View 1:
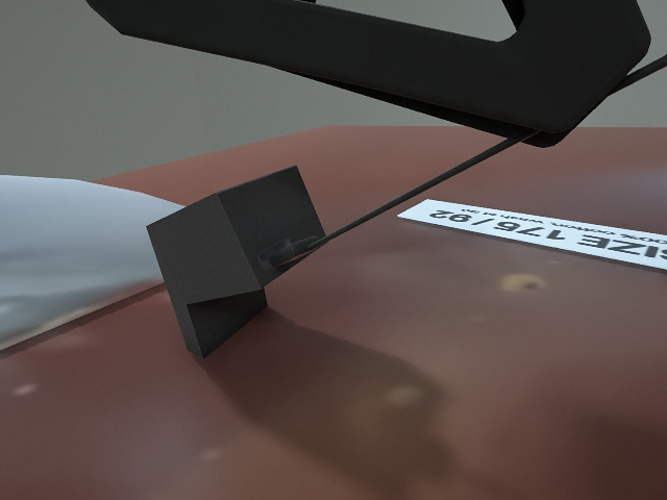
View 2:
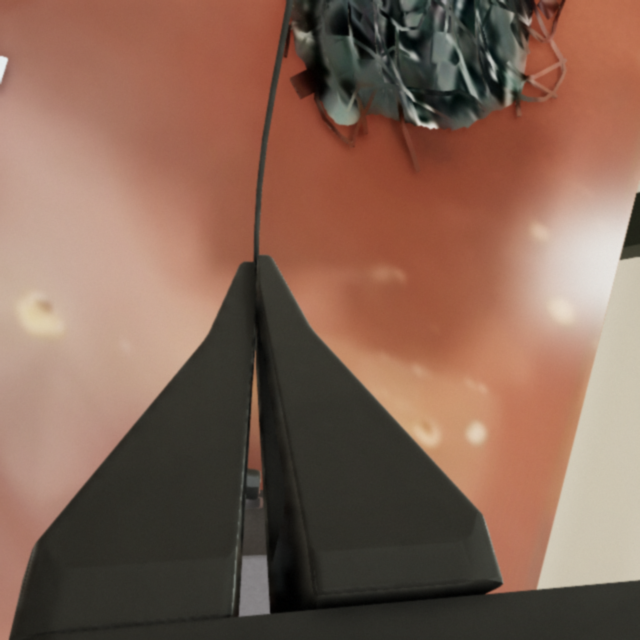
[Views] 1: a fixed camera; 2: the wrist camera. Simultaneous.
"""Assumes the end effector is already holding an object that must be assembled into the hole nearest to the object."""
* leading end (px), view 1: (282, 258)
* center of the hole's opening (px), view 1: (276, 253)
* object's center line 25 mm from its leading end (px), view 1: (345, 224)
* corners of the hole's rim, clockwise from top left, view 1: (258, 254), (286, 238), (292, 252), (265, 270)
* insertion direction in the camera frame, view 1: [-0.78, 0.20, 0.60]
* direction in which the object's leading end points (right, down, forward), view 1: [-0.67, 0.33, 0.66]
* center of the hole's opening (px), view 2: (240, 502)
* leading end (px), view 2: (241, 495)
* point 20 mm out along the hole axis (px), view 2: (241, 449)
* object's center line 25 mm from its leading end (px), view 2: (246, 437)
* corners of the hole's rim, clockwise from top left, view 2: (221, 498), (260, 497), (260, 507), (219, 508)
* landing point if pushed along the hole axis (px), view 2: (241, 499)
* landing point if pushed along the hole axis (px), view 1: (278, 259)
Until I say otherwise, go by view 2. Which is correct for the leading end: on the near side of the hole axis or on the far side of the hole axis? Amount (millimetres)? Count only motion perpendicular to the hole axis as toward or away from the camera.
1.6 mm to the far side
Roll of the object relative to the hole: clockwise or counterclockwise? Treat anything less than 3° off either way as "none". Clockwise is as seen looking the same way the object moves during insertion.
clockwise
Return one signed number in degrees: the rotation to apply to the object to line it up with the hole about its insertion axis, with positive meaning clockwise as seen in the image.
-9
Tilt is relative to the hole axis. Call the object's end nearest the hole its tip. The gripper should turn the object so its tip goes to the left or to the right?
So the tip goes to the right.
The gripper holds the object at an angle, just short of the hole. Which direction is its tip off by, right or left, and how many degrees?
Left, 3 degrees
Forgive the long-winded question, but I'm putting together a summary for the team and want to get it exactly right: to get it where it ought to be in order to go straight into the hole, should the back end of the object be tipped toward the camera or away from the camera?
Away
